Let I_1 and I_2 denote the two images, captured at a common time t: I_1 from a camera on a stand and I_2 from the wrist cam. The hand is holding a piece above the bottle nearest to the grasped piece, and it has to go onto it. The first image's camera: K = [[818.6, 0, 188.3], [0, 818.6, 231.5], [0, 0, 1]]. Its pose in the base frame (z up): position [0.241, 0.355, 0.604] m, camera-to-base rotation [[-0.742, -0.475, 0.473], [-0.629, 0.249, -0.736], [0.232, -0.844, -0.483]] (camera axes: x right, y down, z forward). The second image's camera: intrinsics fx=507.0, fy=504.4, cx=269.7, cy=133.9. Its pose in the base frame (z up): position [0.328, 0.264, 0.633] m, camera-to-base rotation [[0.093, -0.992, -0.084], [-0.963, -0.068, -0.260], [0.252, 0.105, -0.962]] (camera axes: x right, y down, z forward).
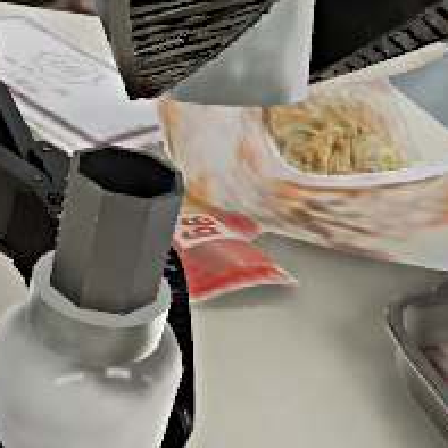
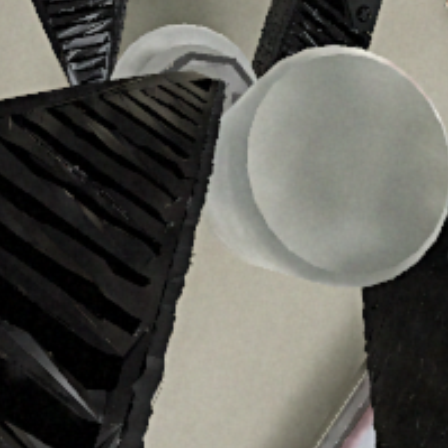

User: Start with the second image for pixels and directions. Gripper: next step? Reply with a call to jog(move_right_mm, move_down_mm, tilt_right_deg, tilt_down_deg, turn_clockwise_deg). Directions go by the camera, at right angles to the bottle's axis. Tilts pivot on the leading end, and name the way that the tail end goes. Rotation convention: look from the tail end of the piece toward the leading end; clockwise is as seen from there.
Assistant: jog(-8.9, -10.4, -3, 16, 0)

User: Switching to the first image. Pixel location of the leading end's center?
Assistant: (227, 92)

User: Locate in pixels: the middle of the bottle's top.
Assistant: (127, 171)

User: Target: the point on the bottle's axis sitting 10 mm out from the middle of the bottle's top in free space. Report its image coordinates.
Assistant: (139, 120)

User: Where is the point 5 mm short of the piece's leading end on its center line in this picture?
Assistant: (228, 62)

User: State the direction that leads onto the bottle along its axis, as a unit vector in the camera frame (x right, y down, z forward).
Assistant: [-0.23, 0.84, 0.48]

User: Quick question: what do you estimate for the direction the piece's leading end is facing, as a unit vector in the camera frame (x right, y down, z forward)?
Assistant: [-0.03, 0.95, 0.32]

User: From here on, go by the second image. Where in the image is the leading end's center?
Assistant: (279, 180)

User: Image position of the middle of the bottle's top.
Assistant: (206, 109)

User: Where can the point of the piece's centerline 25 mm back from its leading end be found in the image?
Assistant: (349, 161)

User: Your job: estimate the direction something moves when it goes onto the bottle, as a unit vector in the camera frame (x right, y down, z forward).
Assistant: [-0.25, -0.11, 0.96]

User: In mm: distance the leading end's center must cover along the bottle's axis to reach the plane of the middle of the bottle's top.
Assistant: 17.9 mm

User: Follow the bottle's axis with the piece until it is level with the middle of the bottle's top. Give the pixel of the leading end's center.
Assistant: (254, 162)

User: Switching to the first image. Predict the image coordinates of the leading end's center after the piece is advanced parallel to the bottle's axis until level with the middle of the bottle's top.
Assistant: (202, 184)

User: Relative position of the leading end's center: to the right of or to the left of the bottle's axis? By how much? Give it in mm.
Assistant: right, 13.5 mm

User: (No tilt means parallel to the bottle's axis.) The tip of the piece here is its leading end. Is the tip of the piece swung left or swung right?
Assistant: It's swung right.

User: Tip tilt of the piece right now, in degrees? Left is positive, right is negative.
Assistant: -12°
